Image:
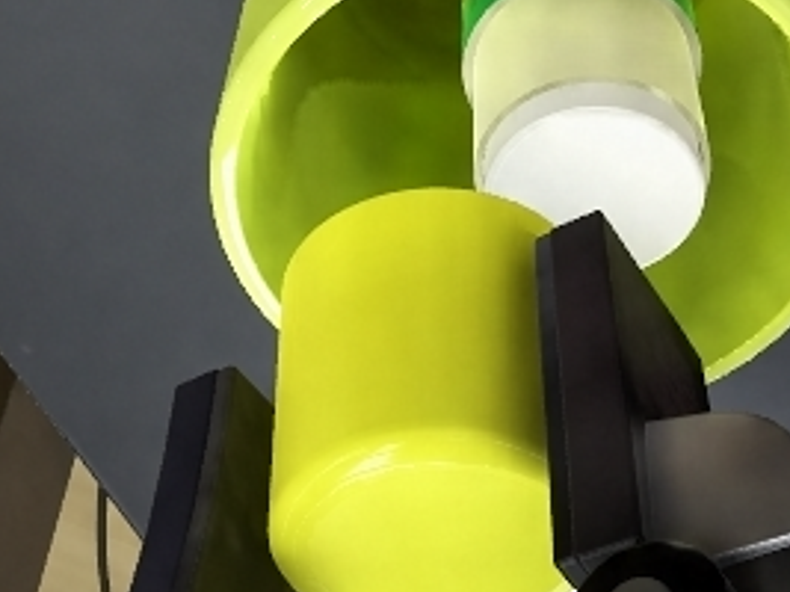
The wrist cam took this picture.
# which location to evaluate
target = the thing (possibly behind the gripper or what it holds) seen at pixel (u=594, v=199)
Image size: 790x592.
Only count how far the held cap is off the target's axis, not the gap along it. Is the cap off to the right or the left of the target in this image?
The left
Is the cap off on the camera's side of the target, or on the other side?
the camera's side
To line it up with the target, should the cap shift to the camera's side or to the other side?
the other side
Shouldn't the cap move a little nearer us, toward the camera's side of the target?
No
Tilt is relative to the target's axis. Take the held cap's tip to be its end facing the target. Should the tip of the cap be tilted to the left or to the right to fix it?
The tip should be tilted to the right.
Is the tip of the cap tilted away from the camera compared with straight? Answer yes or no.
no
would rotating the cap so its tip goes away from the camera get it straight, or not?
yes
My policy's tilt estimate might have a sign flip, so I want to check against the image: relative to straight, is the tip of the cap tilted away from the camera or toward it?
The tip is tilted toward the camera.
